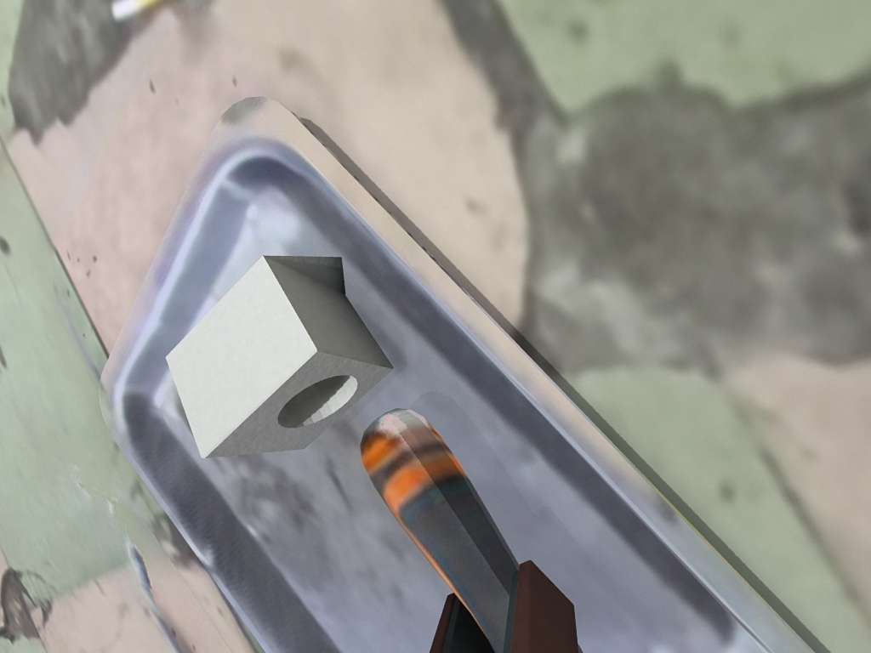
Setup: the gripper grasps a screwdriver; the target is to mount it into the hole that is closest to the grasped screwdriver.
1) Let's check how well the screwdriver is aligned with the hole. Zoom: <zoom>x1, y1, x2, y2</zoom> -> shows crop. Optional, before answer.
<zoom>140, 203, 590, 653</zoom>
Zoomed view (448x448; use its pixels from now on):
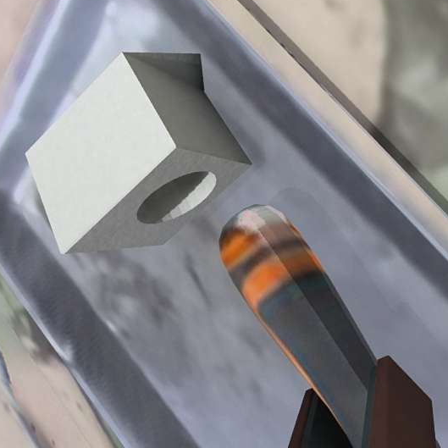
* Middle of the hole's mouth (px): (178, 198)
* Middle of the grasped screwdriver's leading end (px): (237, 213)
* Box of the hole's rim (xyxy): [136, 171, 216, 224]
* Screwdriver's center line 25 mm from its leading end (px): (278, 274)
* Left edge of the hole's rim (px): (139, 221)
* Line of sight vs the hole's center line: 65 deg
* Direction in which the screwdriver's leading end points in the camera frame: [-0.59, -0.79, 0.18]
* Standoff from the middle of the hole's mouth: 16 mm
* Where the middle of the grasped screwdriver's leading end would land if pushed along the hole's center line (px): (215, 177)
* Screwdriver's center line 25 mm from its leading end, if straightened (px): (275, 276)
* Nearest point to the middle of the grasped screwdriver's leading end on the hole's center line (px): (199, 236)
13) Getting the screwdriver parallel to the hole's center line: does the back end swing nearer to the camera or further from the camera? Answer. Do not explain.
Nearer
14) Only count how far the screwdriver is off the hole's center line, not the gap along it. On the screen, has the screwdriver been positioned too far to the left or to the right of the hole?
It has been positioned too far to the right.
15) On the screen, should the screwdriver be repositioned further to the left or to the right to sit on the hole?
It should be repositioned further to the left.
